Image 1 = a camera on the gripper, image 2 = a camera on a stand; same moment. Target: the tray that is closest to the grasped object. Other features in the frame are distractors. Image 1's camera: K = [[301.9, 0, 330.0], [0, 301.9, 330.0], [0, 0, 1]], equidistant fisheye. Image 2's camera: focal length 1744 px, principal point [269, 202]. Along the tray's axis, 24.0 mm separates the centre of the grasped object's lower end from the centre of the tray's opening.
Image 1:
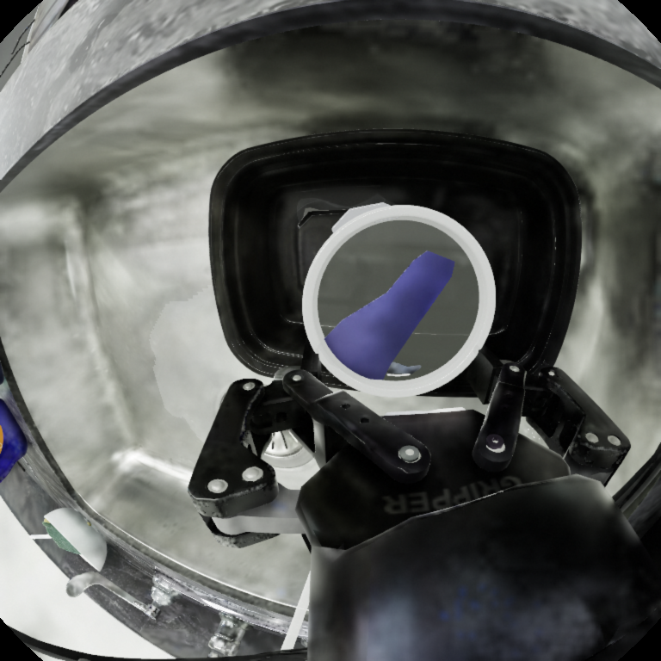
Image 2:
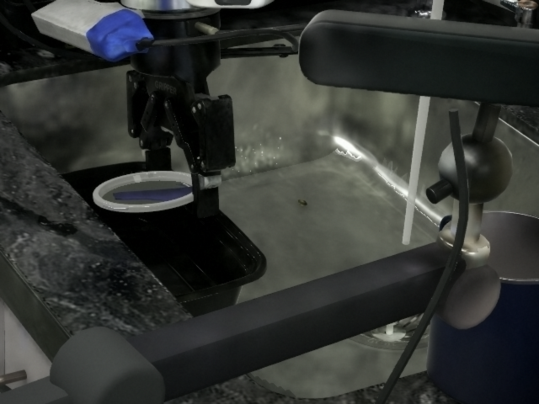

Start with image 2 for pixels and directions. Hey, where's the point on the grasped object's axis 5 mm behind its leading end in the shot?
[151, 190]

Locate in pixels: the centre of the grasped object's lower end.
[151, 196]

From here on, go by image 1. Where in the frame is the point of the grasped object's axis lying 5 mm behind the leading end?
[400, 311]

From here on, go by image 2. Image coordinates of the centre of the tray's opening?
[138, 226]

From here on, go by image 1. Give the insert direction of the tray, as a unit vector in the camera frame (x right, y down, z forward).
[0.23, -0.36, 0.90]

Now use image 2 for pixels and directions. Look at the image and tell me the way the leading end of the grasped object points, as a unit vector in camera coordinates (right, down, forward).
[0.07, 0.94, 0.32]

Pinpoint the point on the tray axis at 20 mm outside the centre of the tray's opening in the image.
[139, 205]

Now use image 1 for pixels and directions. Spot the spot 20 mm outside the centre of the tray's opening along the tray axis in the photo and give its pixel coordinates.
[389, 278]

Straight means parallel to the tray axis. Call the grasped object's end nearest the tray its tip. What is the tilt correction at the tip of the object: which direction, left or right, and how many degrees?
Right, 12°

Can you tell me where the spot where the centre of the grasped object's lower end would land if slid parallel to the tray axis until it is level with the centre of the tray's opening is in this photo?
[399, 296]

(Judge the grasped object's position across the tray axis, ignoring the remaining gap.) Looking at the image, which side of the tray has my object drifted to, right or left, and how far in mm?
Right, 5 mm

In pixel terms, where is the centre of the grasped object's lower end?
[398, 308]

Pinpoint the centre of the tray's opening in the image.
[391, 271]

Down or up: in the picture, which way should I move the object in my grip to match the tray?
up

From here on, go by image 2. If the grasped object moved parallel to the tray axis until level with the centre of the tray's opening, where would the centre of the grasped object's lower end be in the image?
[150, 220]

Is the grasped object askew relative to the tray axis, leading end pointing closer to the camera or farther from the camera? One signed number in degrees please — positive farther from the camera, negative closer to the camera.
-10
